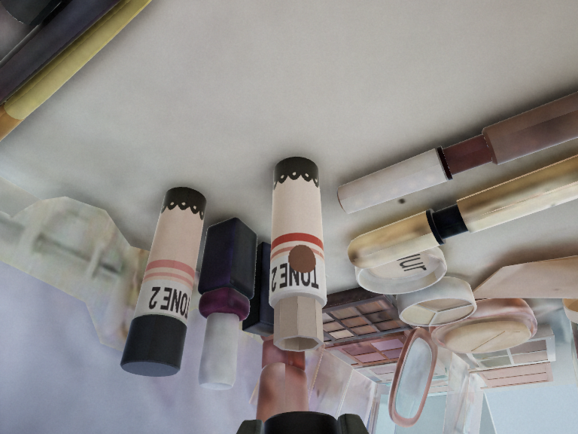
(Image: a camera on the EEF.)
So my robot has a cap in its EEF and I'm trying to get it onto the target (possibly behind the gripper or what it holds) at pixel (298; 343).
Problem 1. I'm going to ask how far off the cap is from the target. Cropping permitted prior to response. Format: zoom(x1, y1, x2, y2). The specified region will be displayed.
zoom(220, 284, 370, 434)
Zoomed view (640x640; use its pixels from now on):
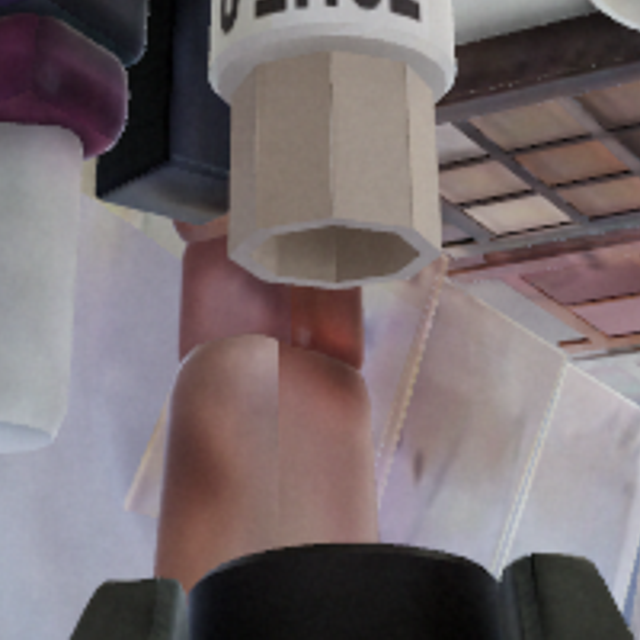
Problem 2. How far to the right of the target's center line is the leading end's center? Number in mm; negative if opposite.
0.4
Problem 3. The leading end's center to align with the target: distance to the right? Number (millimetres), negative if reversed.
-0.4
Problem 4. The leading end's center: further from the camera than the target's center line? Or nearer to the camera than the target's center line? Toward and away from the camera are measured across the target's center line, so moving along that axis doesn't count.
Nearer
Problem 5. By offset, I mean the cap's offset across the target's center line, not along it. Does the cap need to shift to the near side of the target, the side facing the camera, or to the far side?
far
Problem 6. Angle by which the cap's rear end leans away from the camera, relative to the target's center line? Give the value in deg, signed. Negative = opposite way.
-6
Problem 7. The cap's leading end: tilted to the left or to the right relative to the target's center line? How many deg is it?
Left, 1 degree
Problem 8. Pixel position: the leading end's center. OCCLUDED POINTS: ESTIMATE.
[345, 587]
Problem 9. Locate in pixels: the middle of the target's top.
[335, 255]
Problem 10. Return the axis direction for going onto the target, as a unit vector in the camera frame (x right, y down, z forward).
[0.00, -0.80, 0.60]
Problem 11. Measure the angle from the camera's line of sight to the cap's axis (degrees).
76 degrees
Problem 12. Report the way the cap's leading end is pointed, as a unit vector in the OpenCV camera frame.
[-0.01, -0.73, 0.68]
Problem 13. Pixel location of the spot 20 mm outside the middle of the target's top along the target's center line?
[339, 567]
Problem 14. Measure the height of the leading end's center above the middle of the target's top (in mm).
21.6 mm
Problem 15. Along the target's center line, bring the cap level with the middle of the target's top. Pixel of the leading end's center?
[340, 240]
